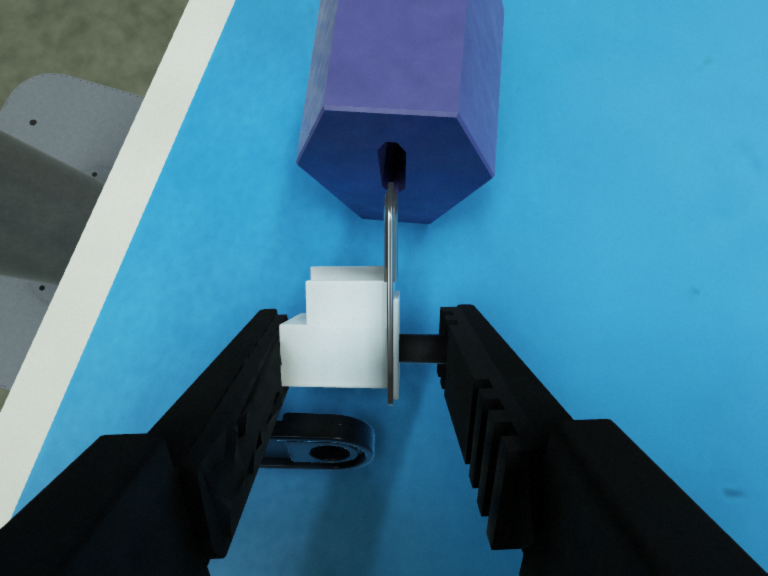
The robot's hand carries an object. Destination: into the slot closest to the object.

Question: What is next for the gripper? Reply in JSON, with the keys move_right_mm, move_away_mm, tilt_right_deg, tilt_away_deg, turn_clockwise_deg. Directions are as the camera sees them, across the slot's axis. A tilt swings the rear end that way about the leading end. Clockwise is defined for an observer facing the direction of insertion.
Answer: {"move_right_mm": 0.0, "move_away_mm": 2.4, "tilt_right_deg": -6, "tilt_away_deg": -13, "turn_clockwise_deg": 0}
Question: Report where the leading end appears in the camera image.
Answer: [391, 183]
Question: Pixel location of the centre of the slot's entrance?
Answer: [392, 171]
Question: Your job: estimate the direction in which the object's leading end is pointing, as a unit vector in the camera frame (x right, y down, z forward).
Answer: [0.00, -1.00, -0.09]
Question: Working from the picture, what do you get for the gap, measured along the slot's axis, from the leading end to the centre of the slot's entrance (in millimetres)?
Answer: 3.8 mm
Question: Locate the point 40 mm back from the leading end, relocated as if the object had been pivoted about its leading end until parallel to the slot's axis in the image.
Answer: [368, 397]
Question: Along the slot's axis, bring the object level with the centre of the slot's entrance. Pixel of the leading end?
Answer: [393, 165]
